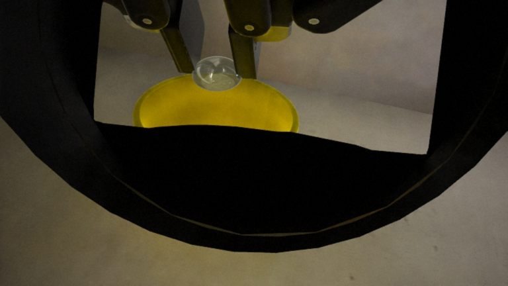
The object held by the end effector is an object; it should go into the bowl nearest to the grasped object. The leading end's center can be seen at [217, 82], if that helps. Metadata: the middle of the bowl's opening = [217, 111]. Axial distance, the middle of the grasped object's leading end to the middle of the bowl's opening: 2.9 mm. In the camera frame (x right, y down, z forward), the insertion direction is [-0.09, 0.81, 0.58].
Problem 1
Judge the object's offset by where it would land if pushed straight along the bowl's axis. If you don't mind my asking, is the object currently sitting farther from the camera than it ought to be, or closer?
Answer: farther
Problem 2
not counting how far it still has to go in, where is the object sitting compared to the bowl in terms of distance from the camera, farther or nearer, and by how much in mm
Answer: farther, 16 mm
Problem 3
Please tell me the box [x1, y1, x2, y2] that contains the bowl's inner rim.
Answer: [140, 74, 292, 157]
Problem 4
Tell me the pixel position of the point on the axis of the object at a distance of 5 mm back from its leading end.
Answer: [216, 70]
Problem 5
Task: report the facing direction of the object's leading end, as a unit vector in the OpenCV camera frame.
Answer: [-0.04, 0.82, 0.57]
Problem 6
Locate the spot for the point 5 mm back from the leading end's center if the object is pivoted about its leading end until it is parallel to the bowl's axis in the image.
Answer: [217, 70]
